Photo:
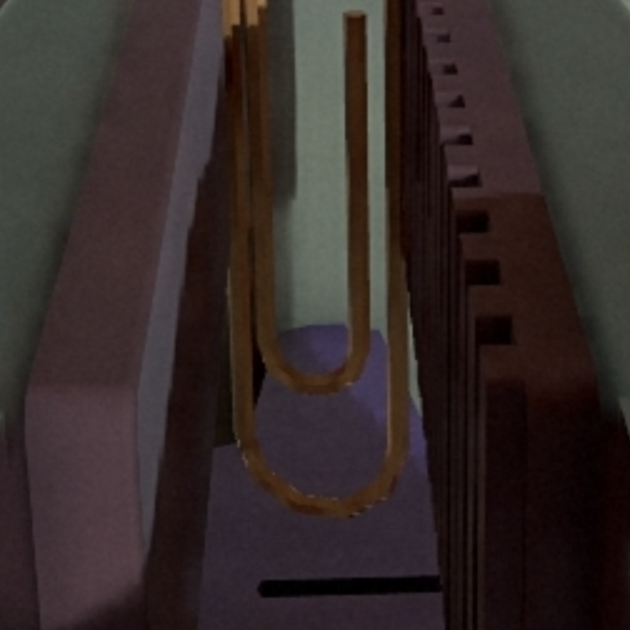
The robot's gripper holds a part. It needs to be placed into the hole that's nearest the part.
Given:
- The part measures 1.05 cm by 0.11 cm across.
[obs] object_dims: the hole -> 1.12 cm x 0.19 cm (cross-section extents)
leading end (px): (322,515)
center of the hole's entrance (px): (350,586)
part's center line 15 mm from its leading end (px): (316,280)
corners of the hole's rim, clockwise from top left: (255,580), (443,575), (446,592), (255,597)
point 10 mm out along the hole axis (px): (349,437)
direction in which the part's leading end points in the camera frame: [0.02, 0.93, 0.36]
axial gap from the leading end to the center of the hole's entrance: 5 mm
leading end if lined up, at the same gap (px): (349,517)
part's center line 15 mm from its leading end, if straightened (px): (318,281)
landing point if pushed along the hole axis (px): (323,583)
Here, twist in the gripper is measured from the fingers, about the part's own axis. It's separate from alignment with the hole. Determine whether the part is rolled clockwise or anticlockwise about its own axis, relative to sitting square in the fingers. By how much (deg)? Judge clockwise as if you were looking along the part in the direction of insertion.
14.8 degrees clockwise
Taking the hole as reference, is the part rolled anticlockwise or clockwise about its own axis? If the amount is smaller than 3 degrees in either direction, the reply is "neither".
clockwise
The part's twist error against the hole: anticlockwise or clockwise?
The twist error is clockwise.
